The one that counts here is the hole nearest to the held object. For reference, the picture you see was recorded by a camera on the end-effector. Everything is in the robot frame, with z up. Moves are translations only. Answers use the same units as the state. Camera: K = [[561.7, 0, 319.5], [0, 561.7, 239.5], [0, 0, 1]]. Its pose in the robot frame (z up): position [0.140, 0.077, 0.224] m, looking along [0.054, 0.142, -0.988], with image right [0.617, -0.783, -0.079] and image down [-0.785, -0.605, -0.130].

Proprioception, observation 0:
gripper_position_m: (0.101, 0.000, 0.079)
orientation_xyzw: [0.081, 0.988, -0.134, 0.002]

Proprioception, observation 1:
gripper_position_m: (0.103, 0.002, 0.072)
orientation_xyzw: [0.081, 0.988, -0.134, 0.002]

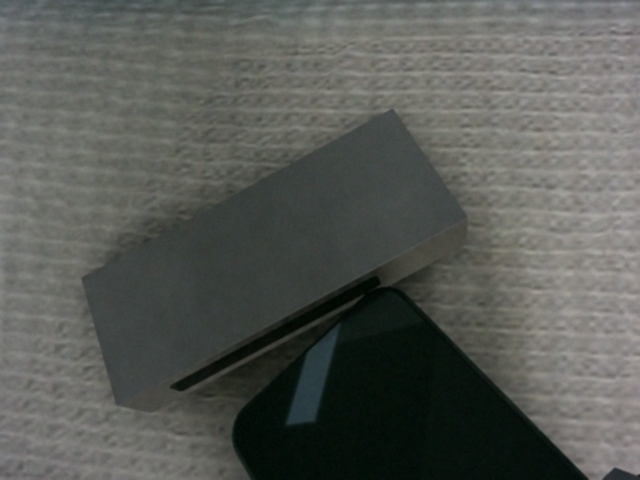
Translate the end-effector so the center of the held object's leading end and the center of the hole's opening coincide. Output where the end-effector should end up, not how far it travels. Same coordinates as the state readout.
(0.101, 0.014, 0.074)
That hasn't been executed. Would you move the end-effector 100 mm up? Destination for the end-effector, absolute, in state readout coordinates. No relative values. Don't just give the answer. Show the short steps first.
Now at (0.103, 0.002, 0.072)
Move by (0.000, 0.000, 0.100)
x: 0.103 + 0.000 = 0.103
y: 0.002 + 0.000 = 0.002
z: 0.072 + 0.100 = 0.172
Answer: (0.103, 0.002, 0.172)
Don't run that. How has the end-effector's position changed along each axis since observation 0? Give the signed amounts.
(0.002, 0.002, -0.007)
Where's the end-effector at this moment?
(0.103, 0.002, 0.072)
